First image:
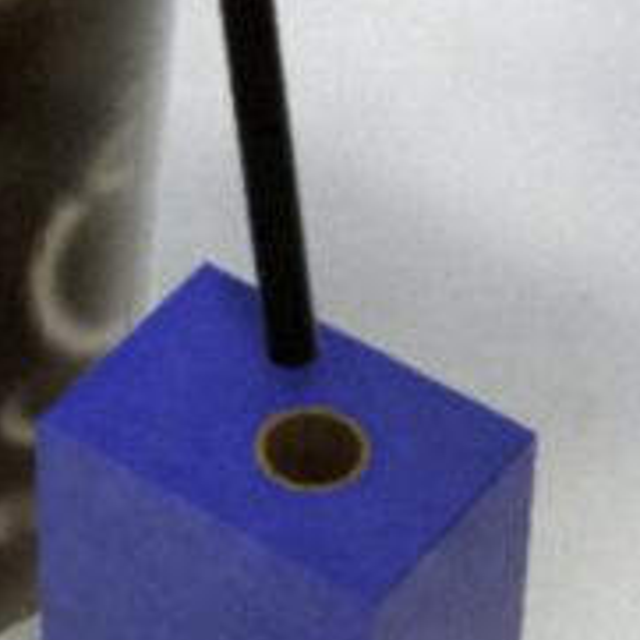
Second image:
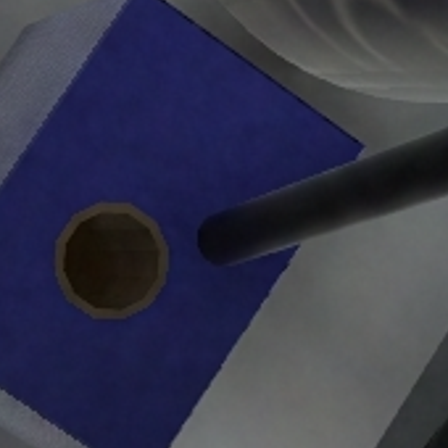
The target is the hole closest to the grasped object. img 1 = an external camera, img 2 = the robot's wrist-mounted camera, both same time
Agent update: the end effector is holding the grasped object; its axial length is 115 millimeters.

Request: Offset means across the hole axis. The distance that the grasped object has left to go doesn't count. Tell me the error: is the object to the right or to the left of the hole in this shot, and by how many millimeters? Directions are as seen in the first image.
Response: To the left, 1.7 millimeters
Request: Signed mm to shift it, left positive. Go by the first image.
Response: -1.7 mm
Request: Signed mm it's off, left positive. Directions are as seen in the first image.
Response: 1.7 mm
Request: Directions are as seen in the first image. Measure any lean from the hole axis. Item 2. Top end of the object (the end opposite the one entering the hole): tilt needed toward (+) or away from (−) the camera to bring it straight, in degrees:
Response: 5°
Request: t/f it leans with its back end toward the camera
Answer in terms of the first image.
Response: false
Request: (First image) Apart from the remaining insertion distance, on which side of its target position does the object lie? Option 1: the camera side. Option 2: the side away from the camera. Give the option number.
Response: 2
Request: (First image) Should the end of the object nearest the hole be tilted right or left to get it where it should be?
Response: left
